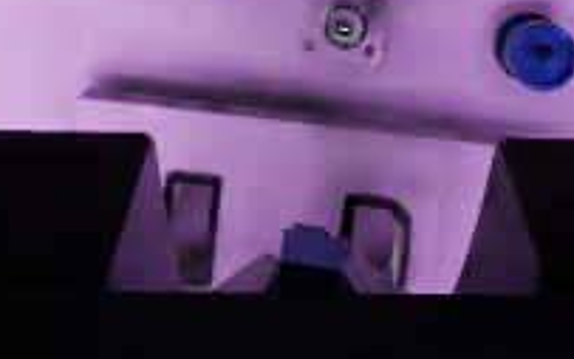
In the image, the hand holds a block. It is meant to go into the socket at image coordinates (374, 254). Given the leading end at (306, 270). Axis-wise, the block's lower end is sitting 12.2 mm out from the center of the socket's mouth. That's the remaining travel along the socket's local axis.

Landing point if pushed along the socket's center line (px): (307, 245)
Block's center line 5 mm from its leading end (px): (306, 281)
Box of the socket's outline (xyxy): [346, 206, 402, 299]
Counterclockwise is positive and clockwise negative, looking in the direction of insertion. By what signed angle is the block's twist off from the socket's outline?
-4°
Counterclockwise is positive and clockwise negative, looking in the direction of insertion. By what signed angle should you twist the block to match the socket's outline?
+4°
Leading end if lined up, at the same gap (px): (378, 279)
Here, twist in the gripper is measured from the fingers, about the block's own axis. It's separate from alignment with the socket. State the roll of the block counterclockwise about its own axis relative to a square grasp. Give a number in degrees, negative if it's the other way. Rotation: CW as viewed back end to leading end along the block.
-9
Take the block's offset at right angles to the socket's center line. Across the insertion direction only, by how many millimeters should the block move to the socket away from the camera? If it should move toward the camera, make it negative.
+2.5 mm
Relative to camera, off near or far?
Near
